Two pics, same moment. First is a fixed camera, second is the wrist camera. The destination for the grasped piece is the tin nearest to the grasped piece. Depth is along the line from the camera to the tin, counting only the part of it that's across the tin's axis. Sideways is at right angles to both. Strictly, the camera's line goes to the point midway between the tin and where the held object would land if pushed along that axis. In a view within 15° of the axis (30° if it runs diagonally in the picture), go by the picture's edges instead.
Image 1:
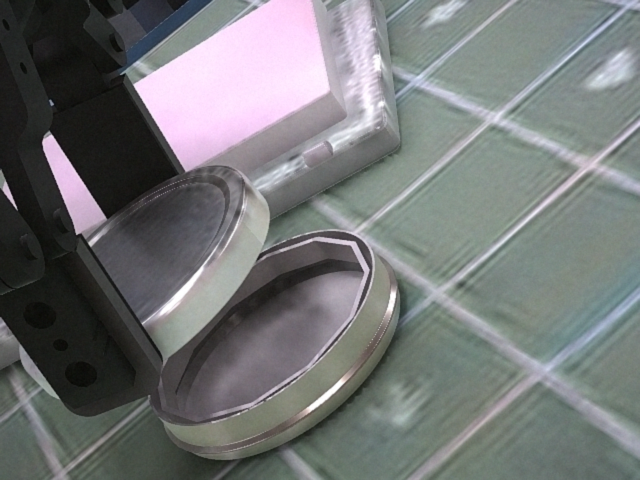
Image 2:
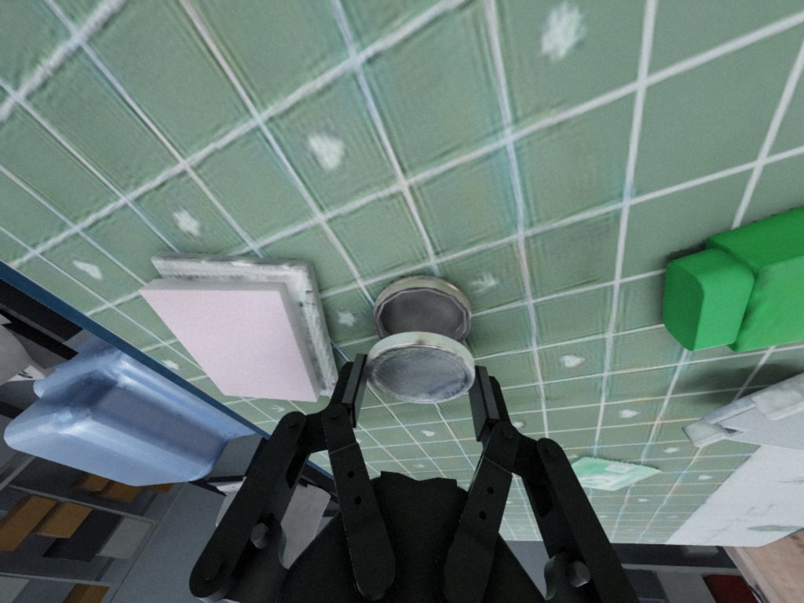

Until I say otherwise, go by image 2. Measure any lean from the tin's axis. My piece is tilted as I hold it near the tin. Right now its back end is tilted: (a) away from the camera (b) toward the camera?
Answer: a
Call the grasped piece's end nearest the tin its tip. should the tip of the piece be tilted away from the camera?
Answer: yes
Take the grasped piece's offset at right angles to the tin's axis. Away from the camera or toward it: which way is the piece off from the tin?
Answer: away
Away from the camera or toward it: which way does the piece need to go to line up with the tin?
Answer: toward
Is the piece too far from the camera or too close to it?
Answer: Too far from the camera, by 15 mm.
